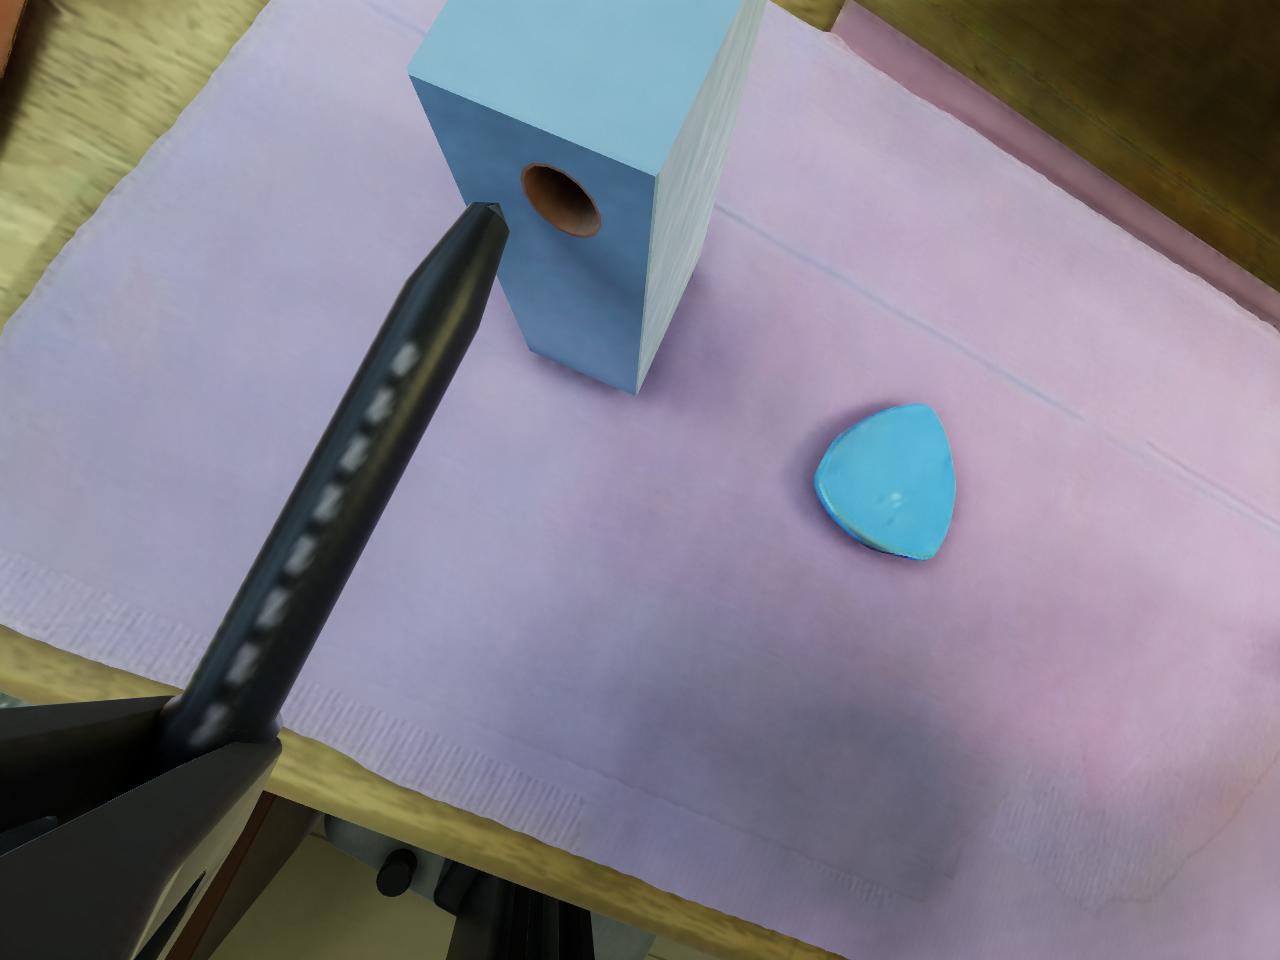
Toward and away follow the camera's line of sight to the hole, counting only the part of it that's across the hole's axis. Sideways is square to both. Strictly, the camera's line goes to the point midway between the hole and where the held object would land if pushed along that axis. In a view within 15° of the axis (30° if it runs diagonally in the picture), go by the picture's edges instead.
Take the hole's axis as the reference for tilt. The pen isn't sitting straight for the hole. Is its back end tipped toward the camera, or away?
Away
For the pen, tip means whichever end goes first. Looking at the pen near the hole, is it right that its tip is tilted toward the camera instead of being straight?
Yes
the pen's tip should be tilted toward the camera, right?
no
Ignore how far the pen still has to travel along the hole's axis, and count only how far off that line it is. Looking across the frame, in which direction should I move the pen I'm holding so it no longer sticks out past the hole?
To the right.
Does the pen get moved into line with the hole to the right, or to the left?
right
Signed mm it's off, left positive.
7.3 mm
